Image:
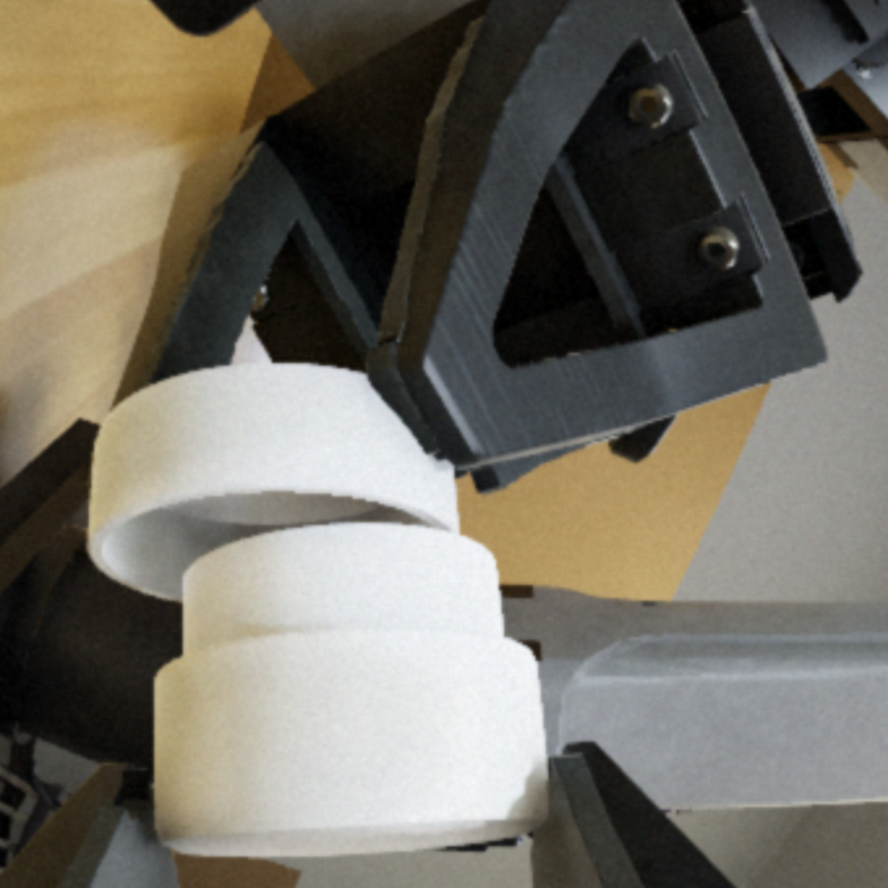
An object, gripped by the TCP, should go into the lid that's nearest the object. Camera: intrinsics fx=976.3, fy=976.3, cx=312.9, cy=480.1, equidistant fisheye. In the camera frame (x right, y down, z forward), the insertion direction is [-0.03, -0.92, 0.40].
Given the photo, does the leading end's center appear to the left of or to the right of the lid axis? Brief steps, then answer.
Leading end at (339, 581), lid at (273, 559)
Gap along the axis ≈ 1.5 mm
Pushed straight in, it lands at (339, 566)
Its miss has a component of 65.3 px right
Scale that way ≈ 10.93 px/mm
Offset = 65.3 / 10.93 = 6.0 mm
Answer: right

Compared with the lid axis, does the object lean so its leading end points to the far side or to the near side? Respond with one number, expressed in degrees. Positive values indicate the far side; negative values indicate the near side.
1

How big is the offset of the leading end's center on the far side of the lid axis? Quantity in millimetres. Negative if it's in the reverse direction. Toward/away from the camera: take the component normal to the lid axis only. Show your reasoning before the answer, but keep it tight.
Leading end at (339, 581), lid at (273, 559)
Gap along the axis ≈ 1.5 mm
Pushed straight in, it lands at (339, 566)
Its miss has a component of 8.8 px to the far side
Scale that way ≈ 3.53 px/mm
Offset = 8.8 / 3.53 = 2.5 mm
Answer: 2.5
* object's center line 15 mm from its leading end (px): (348, 742)
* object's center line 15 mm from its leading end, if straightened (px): (345, 743)
